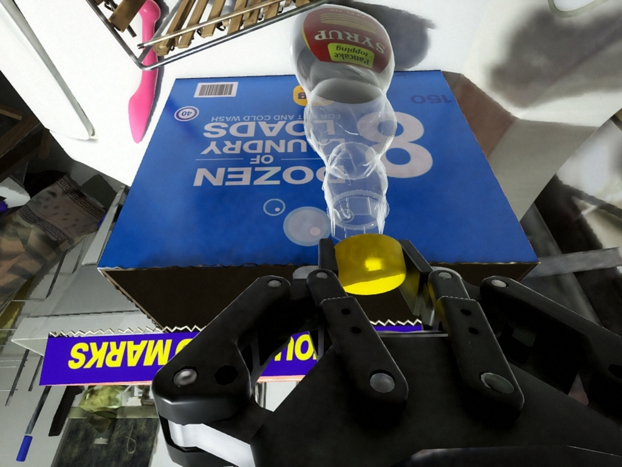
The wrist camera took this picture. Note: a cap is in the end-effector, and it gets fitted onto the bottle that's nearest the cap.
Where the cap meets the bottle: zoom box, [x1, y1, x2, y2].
[280, 160, 440, 320]
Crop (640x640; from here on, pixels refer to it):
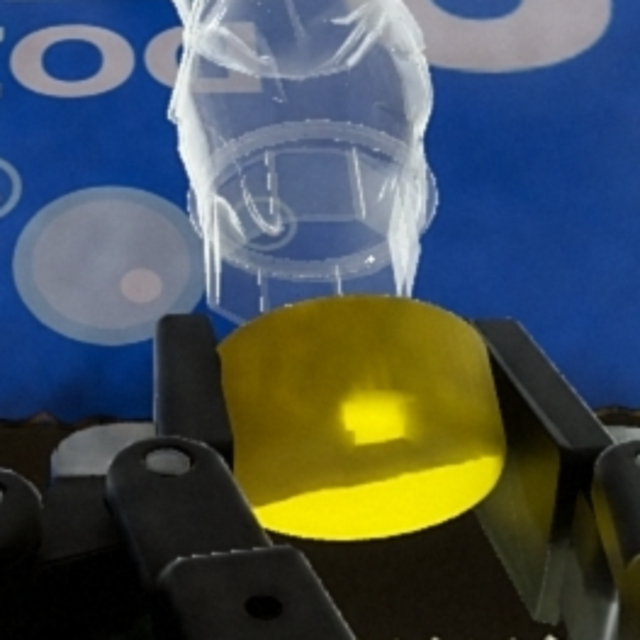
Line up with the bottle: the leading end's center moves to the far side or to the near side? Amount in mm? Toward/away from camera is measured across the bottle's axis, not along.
Far side, 6.5 mm
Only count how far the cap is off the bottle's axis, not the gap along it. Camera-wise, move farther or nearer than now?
Farther
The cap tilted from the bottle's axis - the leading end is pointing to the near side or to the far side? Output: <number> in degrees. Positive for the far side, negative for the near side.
0
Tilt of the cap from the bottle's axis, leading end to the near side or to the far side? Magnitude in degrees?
0°
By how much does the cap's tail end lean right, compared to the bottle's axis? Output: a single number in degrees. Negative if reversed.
1
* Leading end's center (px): (344, 372)
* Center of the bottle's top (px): (311, 280)
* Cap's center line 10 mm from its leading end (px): (353, 442)
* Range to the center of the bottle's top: 18.3 cm
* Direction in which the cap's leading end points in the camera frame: [-0.02, -0.81, 0.58]
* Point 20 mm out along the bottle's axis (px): (325, 404)
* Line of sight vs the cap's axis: 58°
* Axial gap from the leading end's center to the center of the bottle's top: 19.5 mm
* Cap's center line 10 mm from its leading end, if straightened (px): (352, 441)
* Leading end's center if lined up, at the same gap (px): (325, 401)
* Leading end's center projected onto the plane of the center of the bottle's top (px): (328, 249)
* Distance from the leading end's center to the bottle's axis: 7.1 mm
